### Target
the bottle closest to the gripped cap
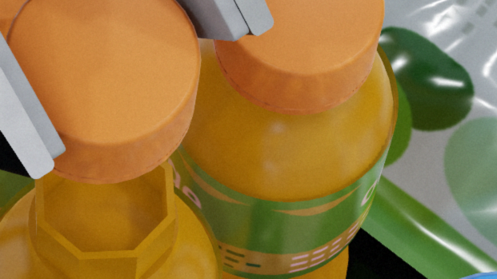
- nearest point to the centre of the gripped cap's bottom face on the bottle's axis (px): [110, 109]
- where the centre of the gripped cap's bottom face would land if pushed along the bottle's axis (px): [94, 182]
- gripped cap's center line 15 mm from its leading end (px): [102, 60]
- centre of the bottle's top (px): [105, 194]
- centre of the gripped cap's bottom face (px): [98, 96]
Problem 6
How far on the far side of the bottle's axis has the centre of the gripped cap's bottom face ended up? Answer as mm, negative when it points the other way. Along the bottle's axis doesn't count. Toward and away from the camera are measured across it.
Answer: 2.4
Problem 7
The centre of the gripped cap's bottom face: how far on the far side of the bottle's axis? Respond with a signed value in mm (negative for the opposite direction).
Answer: 2.4
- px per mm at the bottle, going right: 5.5
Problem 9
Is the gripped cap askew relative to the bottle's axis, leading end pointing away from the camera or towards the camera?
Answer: away
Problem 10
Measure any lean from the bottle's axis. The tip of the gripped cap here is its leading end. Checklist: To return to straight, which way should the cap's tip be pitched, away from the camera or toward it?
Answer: The tip should be pitched 3° toward the camera.
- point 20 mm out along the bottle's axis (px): [108, 148]
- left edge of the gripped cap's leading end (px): [2, 90]
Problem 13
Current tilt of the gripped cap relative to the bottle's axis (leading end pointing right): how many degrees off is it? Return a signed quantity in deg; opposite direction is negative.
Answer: -1
